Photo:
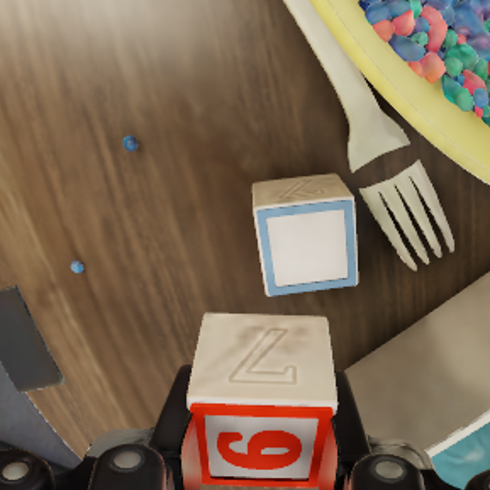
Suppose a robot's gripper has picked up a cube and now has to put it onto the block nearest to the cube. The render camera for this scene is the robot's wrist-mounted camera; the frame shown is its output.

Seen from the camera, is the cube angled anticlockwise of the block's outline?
No

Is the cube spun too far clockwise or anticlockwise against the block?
clockwise

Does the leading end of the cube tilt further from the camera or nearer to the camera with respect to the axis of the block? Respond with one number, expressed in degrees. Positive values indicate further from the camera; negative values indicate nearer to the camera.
-5

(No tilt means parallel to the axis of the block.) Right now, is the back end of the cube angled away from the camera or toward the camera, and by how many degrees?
Away from the camera, 5 degrees

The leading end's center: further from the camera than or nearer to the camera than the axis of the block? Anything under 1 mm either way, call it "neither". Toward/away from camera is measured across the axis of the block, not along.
Further

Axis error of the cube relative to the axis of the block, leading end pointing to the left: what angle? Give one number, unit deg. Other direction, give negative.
-5
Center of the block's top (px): (309, 249)
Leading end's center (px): (263, 359)
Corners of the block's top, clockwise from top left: (255, 210), (353, 199), (357, 285), (268, 297)
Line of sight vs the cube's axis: 42°
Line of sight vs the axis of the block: 24°
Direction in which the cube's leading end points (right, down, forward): [-0.01, -0.62, 0.78]
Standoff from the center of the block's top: 30 mm
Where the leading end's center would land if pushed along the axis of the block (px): (259, 304)
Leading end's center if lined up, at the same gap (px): (324, 296)
